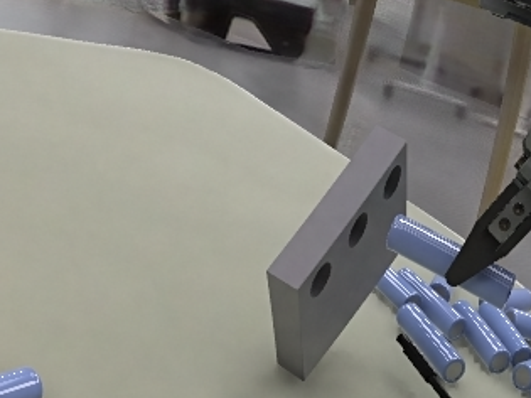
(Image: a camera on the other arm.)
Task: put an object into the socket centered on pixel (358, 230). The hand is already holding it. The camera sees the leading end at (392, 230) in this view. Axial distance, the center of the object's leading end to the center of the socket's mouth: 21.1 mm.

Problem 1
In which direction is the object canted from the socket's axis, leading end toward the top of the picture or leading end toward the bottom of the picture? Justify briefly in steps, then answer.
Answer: Leading end at (392, 230)
50 mm back along its center line: (482, 278)
If it were straight, that would be at (478, 283)
The difference has a component of 6.5 px toward the top of the picture
At about 2.13 px/mm, that's 6.5 / 2.13 = 3.1 mm
Its back end leans asin(3.1 / 50) = 4° that way, so its leading end points toward the bottom of the picture
=> Down
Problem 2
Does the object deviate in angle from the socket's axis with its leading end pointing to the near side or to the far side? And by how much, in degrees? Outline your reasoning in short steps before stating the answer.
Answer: If it were straight, the object would be seen about 73° from end-on
It's seen about 81° from end-on
Its back end leans 81 - 73 = 8° to the far side, so its leading end points to the near side
=> Near side, 8°
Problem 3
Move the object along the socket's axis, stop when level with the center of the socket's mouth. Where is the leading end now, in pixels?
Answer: (356, 209)
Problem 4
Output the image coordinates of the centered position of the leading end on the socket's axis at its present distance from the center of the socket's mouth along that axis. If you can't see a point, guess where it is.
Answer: (392, 250)
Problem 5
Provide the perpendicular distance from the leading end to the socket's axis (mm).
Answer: 16.6 mm
